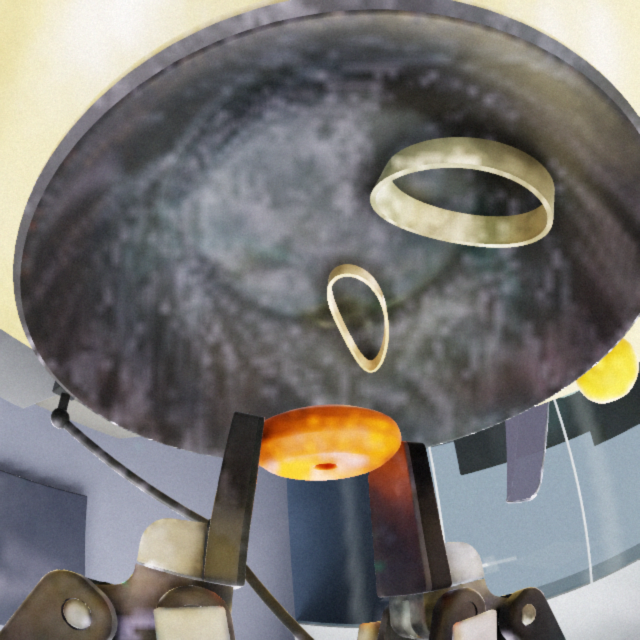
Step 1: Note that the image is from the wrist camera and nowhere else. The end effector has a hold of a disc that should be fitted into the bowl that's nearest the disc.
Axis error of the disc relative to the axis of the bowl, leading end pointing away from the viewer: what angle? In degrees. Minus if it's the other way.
7
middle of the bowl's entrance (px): (369, 407)
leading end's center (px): (324, 426)
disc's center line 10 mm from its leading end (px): (326, 462)
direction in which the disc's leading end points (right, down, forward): [-0.05, -0.74, 0.67]
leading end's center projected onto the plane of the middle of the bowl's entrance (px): (323, 412)
